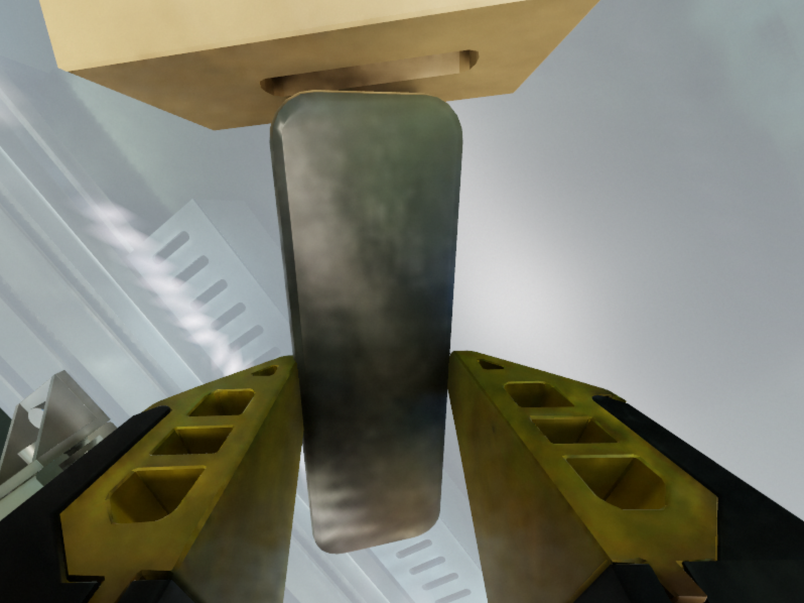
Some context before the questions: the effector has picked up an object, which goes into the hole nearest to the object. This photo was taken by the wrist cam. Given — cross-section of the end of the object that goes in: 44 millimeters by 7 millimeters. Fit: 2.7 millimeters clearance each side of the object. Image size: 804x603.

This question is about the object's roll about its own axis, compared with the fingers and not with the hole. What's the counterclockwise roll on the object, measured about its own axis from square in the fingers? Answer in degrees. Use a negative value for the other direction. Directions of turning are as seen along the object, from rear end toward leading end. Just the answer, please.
-11

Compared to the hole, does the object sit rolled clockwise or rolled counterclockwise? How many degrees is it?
Clockwise, 17°

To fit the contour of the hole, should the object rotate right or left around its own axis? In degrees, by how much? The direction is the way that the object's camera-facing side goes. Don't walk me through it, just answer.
Left, 17°

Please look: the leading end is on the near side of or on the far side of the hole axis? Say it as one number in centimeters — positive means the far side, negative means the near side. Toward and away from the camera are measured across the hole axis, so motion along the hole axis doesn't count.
-0.54

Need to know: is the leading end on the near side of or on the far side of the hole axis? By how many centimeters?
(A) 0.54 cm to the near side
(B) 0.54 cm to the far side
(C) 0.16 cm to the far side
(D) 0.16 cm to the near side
A

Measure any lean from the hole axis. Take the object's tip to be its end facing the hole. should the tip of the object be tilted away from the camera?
yes

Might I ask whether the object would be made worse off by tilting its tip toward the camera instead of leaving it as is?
Yes

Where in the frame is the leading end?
[369, 92]

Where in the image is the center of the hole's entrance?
[366, 75]

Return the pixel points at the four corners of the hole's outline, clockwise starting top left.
[252, 80], [483, 47], [472, 71], [273, 98]

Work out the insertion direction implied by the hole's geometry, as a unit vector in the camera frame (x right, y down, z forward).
[-0.09, -0.96, -0.25]

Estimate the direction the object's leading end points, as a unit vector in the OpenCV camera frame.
[-0.02, -0.94, -0.33]

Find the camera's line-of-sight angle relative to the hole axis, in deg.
71°

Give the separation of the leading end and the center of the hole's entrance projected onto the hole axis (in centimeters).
0.51 cm

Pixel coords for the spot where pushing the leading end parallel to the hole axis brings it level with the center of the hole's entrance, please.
[367, 65]

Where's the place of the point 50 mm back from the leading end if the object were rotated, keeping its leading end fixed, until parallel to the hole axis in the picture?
[386, 312]
